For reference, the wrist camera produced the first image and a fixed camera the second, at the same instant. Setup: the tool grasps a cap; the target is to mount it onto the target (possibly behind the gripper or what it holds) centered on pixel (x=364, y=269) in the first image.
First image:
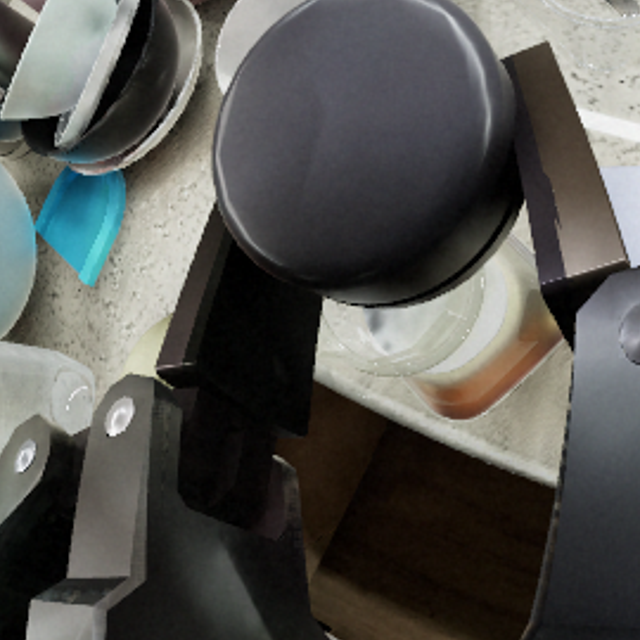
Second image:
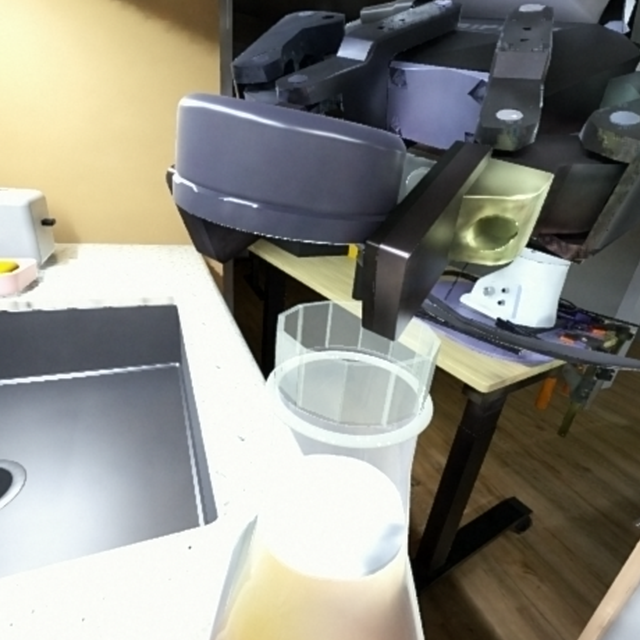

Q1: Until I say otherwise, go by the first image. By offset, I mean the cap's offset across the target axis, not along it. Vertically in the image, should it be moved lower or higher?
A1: Lower

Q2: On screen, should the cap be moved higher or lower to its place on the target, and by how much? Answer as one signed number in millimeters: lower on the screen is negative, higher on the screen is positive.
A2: -10.9 mm

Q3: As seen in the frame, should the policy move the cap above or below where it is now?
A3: Below

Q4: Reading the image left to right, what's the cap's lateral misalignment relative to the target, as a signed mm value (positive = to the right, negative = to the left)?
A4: +11.6 mm

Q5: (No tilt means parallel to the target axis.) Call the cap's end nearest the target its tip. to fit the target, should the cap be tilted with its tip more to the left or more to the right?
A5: left

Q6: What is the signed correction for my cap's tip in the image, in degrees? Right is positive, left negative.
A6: -6°

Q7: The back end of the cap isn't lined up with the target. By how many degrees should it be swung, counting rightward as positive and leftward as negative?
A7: +6°
